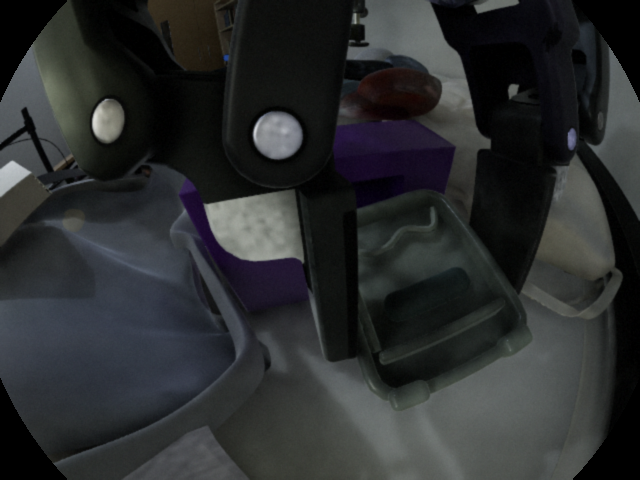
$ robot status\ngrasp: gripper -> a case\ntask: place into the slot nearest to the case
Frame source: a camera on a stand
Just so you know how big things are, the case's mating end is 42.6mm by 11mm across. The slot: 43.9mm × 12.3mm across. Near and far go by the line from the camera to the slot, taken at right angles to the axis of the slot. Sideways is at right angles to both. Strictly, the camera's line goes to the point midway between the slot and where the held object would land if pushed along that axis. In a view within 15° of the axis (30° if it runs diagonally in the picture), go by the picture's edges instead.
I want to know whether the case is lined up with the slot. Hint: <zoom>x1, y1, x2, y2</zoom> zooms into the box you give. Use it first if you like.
<zoom>120, 110, 490, 480</zoom>
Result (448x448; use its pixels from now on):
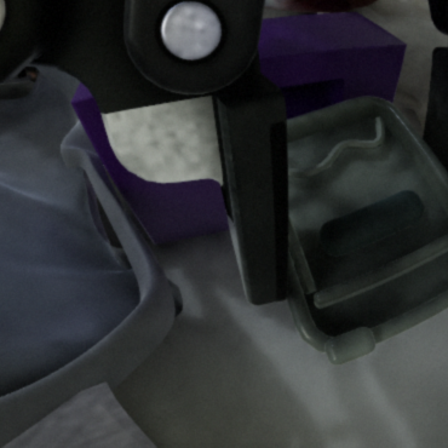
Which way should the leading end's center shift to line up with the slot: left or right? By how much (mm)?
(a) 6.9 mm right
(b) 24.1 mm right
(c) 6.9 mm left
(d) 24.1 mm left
c
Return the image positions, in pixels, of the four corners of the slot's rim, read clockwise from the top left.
(195, 103), (345, 78), (340, 111), (203, 137)
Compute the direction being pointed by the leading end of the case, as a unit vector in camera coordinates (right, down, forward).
[-0.22, -0.73, 0.65]
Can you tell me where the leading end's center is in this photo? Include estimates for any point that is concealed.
(312, 123)
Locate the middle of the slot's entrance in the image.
(275, 106)
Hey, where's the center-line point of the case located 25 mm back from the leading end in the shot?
(352, 197)
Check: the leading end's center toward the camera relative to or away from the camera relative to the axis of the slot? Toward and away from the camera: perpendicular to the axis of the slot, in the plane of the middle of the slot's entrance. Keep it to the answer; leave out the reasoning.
Away
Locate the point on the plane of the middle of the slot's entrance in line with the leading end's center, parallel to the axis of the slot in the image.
(302, 106)
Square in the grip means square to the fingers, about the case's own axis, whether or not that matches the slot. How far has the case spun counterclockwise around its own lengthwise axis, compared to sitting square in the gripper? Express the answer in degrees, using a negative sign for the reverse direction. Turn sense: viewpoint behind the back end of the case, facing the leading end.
11
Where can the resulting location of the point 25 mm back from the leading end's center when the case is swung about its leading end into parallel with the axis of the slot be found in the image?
(353, 193)
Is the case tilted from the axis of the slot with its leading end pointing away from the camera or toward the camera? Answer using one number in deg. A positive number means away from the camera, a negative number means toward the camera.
-4
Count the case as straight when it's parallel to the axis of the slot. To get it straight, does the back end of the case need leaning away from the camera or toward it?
Toward the camera
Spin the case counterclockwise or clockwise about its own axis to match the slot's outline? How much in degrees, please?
Clockwise, 11°
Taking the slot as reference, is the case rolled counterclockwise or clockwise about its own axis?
Counterclockwise
